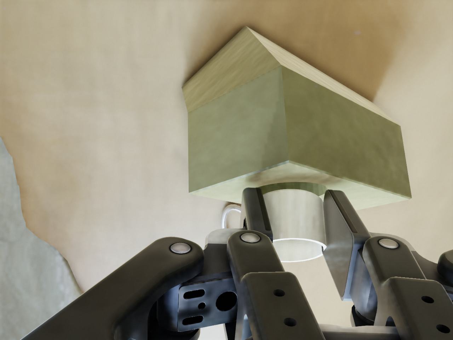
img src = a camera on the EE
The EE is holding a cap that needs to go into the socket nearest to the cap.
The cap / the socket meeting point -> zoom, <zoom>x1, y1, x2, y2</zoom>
<zoom>220, 150, 370, 300</zoom>
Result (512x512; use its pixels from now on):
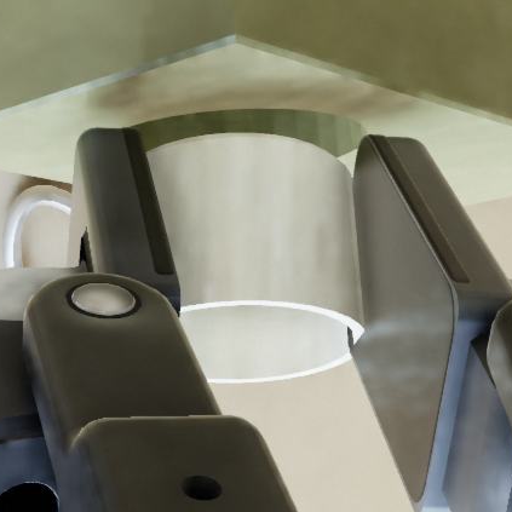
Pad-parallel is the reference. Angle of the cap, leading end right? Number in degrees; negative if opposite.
-1
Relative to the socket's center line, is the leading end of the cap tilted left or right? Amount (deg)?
Right, 1°
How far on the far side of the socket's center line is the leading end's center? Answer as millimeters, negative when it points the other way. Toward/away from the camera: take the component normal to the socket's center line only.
-10
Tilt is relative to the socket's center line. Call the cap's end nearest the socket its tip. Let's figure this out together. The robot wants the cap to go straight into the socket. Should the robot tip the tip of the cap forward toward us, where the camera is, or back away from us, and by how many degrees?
Forward toward us, 11 degrees.
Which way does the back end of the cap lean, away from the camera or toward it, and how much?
Toward the camera, 11 degrees.
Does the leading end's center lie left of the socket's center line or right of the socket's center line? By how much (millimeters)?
0 mm
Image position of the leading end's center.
[230, 181]
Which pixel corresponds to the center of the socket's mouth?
[228, 146]
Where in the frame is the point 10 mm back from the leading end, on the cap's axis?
[235, 267]
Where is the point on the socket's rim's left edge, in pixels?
[91, 155]
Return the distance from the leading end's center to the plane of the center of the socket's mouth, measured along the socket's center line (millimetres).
7 mm
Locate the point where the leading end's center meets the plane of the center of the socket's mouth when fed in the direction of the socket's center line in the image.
[226, 123]
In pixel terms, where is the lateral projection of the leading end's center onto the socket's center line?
[232, 201]
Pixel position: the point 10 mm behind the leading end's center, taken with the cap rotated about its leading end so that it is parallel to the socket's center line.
[237, 272]
